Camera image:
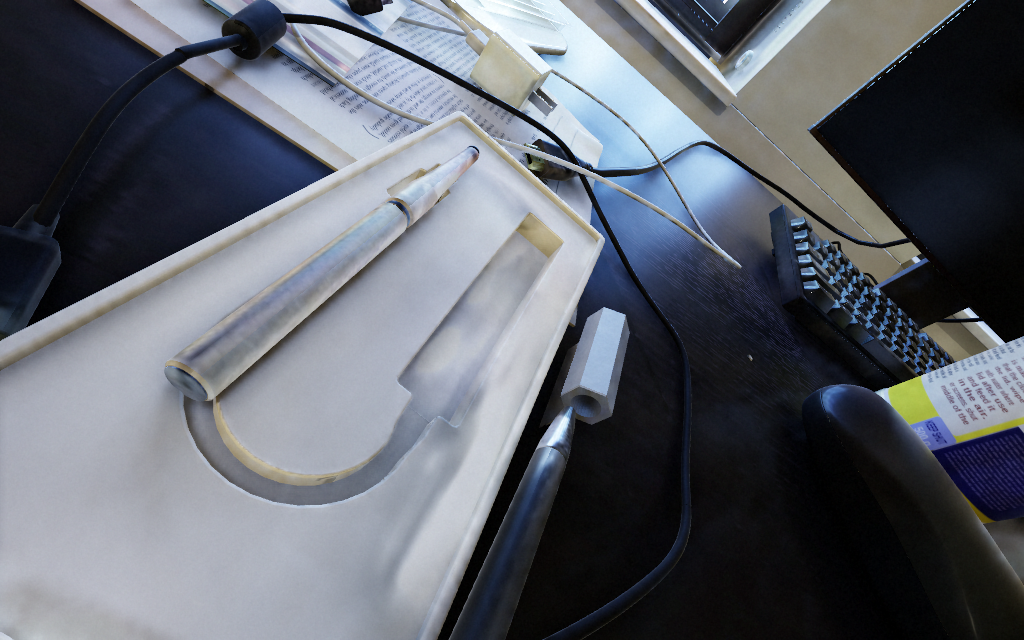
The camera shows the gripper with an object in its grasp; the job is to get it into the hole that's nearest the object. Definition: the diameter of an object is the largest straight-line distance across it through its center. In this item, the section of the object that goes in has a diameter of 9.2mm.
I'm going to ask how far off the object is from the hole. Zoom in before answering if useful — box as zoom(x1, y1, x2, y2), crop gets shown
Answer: zoom(490, 370, 630, 510)
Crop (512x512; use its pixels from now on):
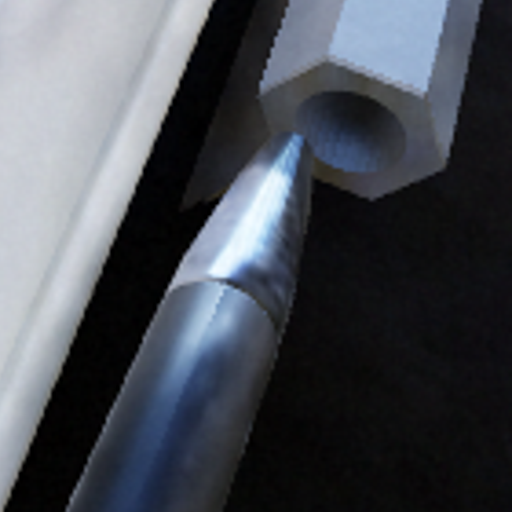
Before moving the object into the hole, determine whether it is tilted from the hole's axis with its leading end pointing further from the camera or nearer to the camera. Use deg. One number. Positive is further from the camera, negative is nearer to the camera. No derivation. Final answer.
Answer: 9
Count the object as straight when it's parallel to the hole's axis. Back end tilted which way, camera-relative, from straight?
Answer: Toward the camera.
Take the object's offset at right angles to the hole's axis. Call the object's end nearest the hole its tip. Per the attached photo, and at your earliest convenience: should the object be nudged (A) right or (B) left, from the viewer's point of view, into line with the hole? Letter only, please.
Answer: A
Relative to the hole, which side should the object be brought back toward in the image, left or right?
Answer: Right
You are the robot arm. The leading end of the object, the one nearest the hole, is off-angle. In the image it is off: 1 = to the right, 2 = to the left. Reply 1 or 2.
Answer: 1
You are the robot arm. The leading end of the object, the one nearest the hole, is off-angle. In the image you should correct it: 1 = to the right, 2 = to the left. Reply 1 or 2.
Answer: 2
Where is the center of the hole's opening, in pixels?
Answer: (349, 132)
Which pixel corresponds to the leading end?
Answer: (290, 150)
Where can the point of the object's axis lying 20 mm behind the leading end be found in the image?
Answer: (224, 313)
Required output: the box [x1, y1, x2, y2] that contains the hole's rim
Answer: [293, 90, 407, 172]
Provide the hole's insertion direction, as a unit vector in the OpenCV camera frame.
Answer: [0.33, -0.57, 0.75]
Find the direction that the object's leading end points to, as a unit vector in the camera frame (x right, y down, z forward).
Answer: [0.35, -0.43, 0.83]
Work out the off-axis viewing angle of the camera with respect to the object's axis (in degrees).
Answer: 40
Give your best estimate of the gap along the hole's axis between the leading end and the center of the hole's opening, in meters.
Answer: 0.0046
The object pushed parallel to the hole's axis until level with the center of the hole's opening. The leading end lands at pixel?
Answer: (302, 111)
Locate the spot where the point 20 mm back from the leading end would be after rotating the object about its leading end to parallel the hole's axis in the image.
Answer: (228, 345)
